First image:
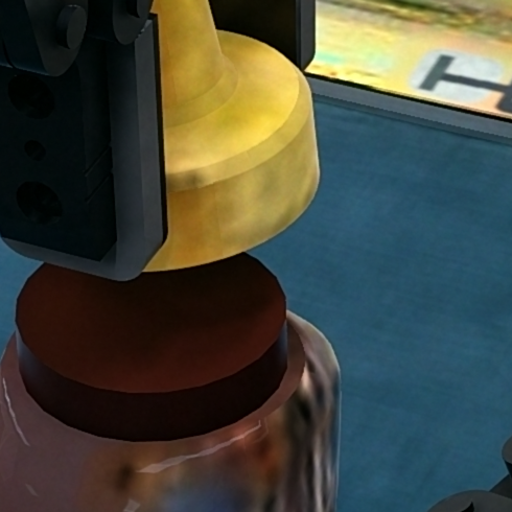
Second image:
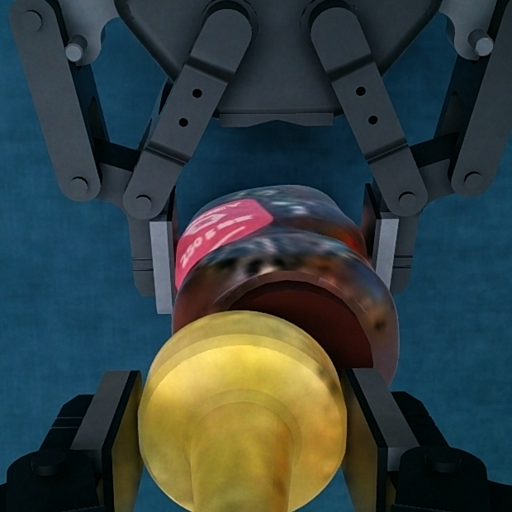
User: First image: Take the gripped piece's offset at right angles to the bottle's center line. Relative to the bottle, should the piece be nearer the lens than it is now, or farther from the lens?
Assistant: Nearer

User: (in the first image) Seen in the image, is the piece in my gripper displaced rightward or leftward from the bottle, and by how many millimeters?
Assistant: Rightward, 2.7 mm

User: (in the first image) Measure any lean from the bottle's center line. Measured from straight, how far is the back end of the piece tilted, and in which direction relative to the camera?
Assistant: 2.8°, away from the camera

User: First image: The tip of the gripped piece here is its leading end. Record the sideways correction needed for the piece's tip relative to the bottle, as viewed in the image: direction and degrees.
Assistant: Left, 2.8°

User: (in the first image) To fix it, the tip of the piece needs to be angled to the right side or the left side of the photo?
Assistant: It needs to be angled to the left side.

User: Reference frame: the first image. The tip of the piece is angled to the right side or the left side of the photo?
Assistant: It is angled to the right side.
